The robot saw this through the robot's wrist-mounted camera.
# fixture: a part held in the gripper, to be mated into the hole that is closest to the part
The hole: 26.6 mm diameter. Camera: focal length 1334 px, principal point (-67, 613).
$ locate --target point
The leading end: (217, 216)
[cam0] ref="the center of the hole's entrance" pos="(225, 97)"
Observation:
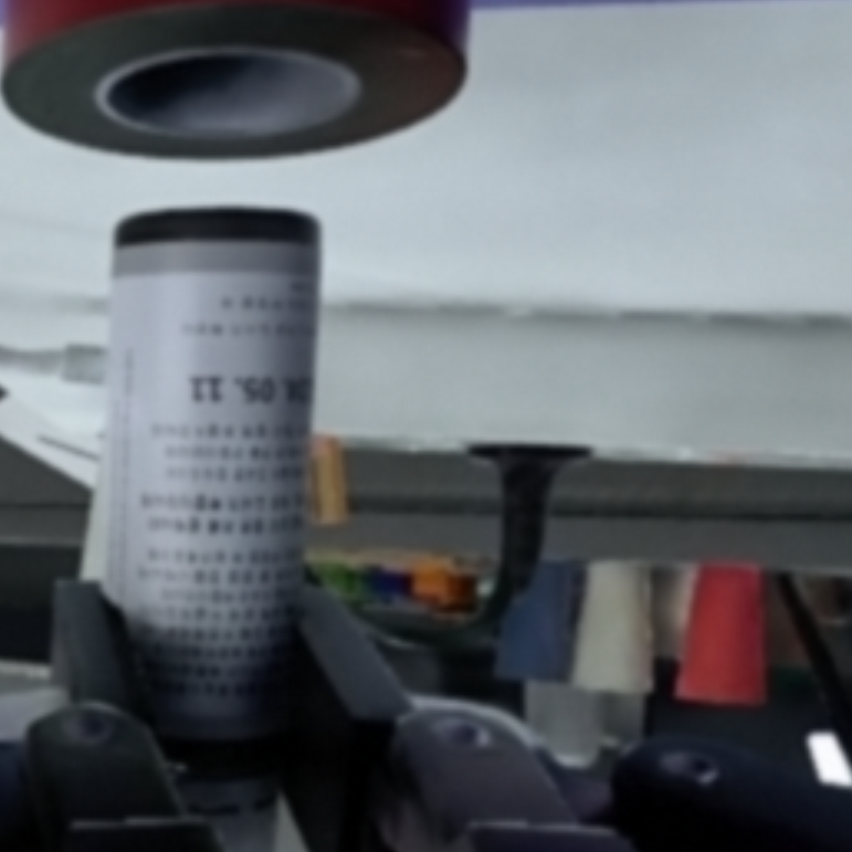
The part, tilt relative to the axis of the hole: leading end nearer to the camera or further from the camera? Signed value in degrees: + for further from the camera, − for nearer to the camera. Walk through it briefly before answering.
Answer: If it were straight, the part would be seen about 76° from end-on
It's seen about 84° from end-on
Its back end leans 84 - 76 = 8° further from the camera, so its leading end points nearer to the camera
Answer: -8
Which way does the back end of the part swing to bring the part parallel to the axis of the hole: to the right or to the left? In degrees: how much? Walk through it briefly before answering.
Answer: Leading end at (217, 216)
50 mm back along its center line: (197, 642)
If it were straight, that would be at (191, 648)
The difference has a component of 5.4 px to the right
At about 8.52 px/mm, that's 5.4 / 8.52 = 0.6 mm
Its back end leans asin(0.6 / 50) = 1° that way, so its leading end points to the left
Answer: 1° left
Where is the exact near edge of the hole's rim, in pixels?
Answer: (228, 53)
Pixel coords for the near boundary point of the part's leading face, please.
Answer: (218, 204)
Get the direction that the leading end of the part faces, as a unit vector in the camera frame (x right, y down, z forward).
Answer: [0.01, -0.98, -0.18]
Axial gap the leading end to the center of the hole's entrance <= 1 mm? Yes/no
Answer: no
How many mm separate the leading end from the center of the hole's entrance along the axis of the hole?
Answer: 13.5 mm
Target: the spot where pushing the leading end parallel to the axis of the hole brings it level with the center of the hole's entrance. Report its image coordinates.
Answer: (224, 97)
